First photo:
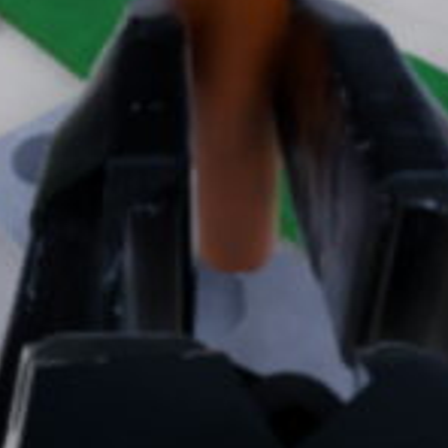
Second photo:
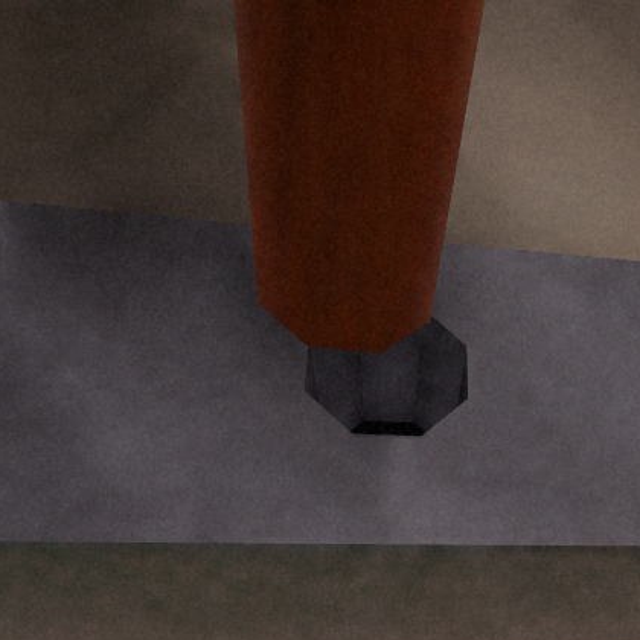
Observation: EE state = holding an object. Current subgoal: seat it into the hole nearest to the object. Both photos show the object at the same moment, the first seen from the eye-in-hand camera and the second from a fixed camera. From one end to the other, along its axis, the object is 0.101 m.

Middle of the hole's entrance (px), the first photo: (198, 294)
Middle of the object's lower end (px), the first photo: (233, 237)
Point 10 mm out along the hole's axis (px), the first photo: (203, 258)
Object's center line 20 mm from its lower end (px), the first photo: (233, 154)
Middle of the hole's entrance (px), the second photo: (388, 367)
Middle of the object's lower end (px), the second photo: (347, 290)
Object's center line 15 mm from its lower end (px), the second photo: (354, 151)
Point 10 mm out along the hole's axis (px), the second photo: (389, 311)
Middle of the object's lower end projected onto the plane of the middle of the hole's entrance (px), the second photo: (353, 387)
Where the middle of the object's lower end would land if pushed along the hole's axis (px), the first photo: (223, 298)

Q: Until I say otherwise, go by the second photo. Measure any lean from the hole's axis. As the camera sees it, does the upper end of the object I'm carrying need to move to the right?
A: No

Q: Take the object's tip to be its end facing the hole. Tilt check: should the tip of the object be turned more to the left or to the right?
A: right

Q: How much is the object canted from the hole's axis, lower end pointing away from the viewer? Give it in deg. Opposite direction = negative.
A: -5

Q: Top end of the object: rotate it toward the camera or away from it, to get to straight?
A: Toward

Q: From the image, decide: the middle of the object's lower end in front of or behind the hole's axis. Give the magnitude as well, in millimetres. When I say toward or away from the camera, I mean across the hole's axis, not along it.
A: In front, 2.8 mm
